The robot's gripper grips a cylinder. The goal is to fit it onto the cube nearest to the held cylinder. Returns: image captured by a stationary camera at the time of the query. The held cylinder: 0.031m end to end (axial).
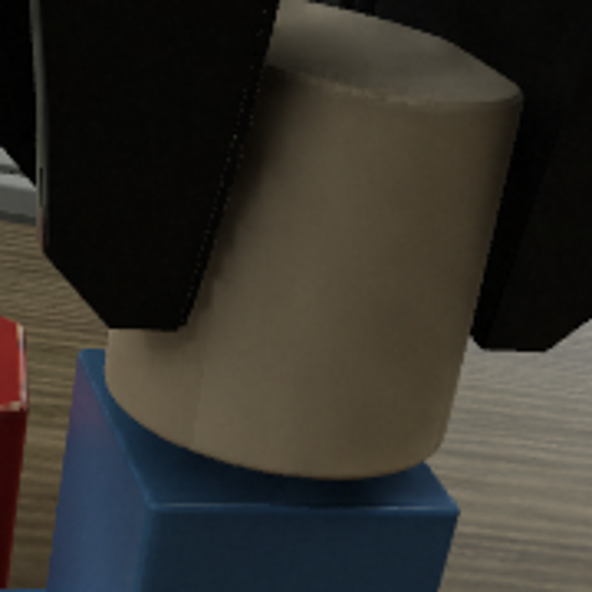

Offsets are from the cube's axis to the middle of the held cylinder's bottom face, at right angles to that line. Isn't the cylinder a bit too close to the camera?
Yes

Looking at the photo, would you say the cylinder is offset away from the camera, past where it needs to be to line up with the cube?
No

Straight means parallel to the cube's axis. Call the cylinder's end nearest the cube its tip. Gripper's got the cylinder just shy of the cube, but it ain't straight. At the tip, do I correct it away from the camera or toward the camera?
Away

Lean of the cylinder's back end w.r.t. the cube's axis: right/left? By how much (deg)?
left, 1°
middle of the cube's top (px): (265, 425)
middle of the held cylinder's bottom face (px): (278, 404)
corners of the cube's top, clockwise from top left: (73, 343), (357, 361), (467, 510), (148, 505)
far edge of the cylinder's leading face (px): (289, 343)
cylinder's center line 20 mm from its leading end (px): (319, 177)
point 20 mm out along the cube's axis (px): (308, 207)
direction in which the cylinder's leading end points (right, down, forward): [-0.24, 0.86, 0.46]
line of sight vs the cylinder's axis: 67°
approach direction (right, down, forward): [-0.26, 0.84, 0.48]
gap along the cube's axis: 3 mm
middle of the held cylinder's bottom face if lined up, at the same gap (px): (272, 393)
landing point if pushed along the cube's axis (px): (271, 435)
